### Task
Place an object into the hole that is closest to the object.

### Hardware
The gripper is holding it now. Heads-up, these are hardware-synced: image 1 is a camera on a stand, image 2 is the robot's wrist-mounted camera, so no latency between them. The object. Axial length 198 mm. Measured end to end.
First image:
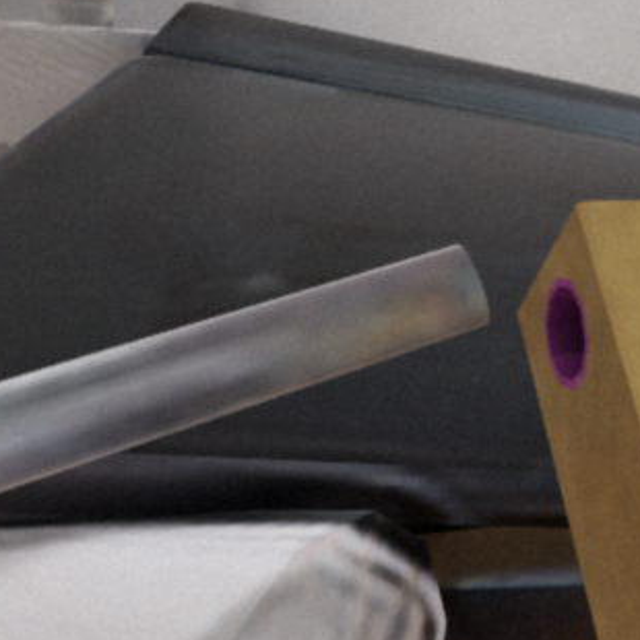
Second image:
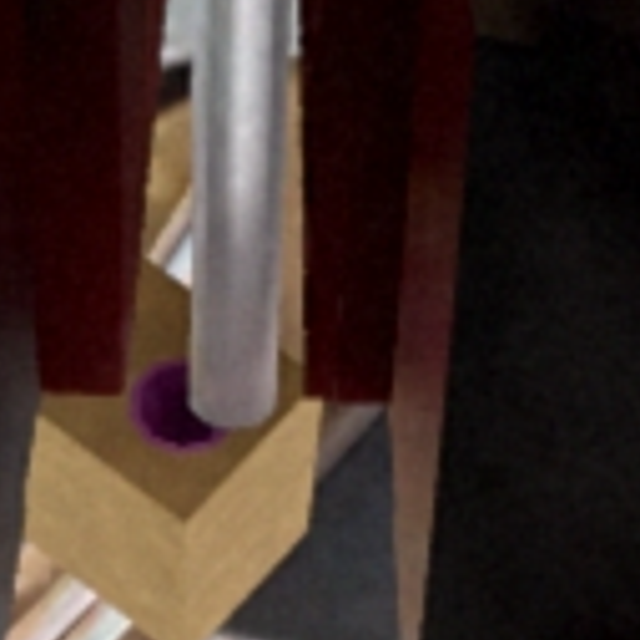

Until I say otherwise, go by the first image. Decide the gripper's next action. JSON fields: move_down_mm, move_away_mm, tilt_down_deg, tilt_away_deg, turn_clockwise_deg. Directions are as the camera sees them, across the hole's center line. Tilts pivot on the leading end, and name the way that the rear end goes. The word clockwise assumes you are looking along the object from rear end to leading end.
{"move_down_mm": 4.8, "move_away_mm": -2.2, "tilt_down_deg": -14, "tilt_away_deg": -6, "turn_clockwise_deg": 0}

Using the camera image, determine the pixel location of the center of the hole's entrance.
[565, 333]

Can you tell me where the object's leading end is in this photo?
[474, 283]

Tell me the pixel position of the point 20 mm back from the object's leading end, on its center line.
[206, 370]

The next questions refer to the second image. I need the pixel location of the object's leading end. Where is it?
[232, 400]

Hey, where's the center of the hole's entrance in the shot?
[184, 404]

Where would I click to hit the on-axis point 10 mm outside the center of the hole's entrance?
[184, 341]

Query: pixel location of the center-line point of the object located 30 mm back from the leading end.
[240, 97]

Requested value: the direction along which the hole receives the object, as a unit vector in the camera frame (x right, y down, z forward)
[-0.01, 0.74, 0.67]

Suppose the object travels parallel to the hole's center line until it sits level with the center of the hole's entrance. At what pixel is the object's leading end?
[231, 440]

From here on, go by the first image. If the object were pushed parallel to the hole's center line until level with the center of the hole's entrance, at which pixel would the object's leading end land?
[551, 278]

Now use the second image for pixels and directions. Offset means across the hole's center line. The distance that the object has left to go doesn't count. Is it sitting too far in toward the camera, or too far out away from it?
Too far in toward the camera

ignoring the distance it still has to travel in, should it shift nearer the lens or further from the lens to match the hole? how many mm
further from the lens, 3.5 mm

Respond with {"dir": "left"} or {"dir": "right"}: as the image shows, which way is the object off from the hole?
{"dir": "right"}
